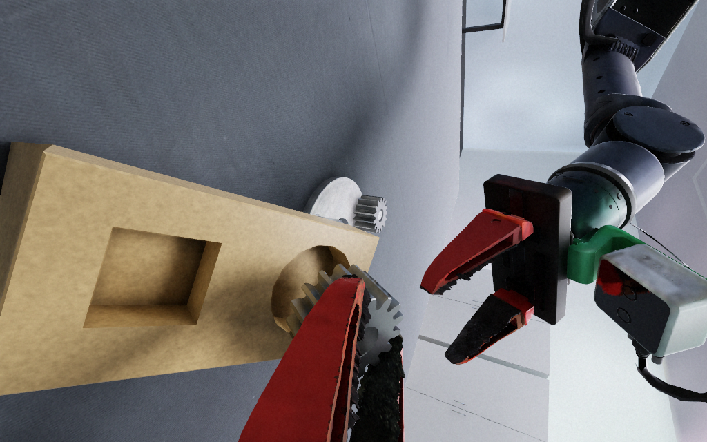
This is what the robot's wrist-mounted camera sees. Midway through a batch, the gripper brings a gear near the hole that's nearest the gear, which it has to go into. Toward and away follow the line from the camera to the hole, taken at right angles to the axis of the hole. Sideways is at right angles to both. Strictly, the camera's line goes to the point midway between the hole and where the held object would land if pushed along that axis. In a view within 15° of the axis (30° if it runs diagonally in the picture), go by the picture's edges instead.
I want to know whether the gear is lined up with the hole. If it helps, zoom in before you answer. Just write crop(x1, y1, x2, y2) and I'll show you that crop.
crop(210, 230, 370, 390)
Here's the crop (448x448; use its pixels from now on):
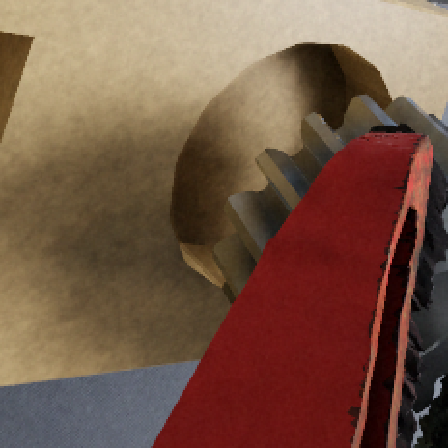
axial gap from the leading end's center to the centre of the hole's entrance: 0.0093 m
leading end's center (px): (338, 206)
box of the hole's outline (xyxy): [170, 43, 394, 290]
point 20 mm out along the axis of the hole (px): (367, 224)
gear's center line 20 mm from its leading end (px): (406, 293)
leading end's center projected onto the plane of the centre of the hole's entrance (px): (306, 181)
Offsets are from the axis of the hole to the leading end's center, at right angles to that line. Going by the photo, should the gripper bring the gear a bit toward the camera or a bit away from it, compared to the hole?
A bit toward the camera, 4.2 mm.
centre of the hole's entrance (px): (293, 167)
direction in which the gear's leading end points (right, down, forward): [-0.54, -0.42, 0.73]
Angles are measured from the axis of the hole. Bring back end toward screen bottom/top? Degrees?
Toward screen top, 11°
